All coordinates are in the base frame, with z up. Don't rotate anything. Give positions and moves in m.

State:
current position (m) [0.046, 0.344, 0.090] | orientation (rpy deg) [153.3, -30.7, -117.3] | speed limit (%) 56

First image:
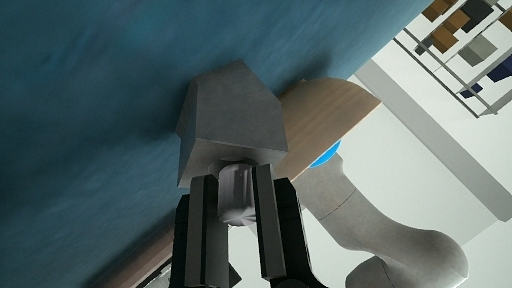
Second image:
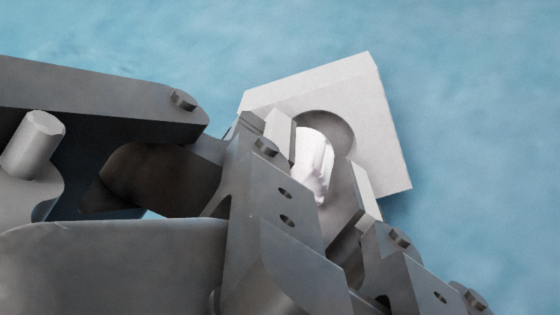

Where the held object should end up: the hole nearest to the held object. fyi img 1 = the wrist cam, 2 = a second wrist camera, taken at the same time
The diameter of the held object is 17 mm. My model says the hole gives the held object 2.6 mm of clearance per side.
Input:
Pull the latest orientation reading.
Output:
[153.3, -30.7, -117.3]
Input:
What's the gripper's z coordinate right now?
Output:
0.090
